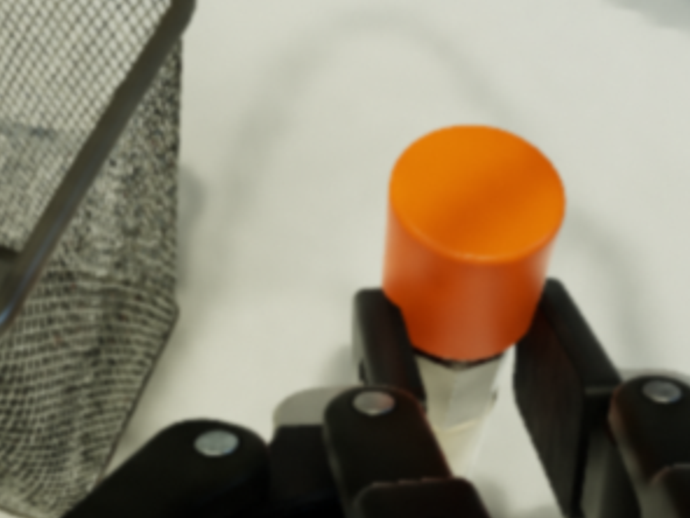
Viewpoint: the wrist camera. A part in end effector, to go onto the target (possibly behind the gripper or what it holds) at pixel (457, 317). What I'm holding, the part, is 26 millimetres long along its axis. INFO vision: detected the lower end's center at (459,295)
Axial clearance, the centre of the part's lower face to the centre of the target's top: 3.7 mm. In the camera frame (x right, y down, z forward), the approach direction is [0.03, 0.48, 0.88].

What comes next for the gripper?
Shift the part 2 mm toward the viewer. Then slide it straight on.
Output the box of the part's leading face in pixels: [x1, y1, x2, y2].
[380, 232, 536, 363]
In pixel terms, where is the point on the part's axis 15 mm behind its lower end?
(469,237)
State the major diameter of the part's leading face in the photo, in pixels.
157
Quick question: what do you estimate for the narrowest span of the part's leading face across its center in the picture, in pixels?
129
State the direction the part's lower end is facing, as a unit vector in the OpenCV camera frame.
[0.03, 0.49, 0.87]
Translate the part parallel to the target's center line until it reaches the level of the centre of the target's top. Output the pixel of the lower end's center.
(456,307)
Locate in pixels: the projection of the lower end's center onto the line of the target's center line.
(460,305)
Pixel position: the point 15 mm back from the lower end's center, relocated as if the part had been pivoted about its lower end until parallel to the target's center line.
(469,239)
